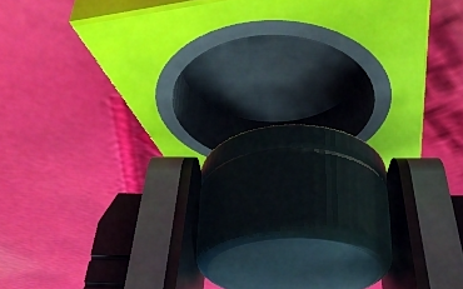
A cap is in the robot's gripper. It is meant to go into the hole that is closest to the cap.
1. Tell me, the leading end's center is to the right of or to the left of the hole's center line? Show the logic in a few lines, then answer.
Leading end at [292, 177], hole at [273, 109]
Gap along the axis ≈ 11.5 mm
Pushed straight in, it lands at [291, 124]
Its miss has a component of 18.5 px to the right
Scale that way ≈ 5.52 px/mm
Offset = 18.5 / 5.52 = 3.4 mm
Final answer: right
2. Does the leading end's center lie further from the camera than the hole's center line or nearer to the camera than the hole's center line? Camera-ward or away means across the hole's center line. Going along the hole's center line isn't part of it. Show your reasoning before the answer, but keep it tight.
Leading end at [292, 177], hole at [273, 109]
Gap along the axis ≈ 11.5 mm
Pushed straight in, it lands at [291, 124]
Its miss has a component of 14.9 px further from the camera
Scale that way ≈ 3.38 px/mm
Offset = 14.9 / 3.38 = 4.4 mm
Final answer: further
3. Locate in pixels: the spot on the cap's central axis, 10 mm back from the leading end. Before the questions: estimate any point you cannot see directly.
[293, 229]
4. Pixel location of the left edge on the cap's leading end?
[201, 177]
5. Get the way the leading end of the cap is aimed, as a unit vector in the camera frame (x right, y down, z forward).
[0.02, -0.86, 0.50]
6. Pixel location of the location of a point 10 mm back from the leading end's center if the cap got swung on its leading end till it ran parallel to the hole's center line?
[293, 229]
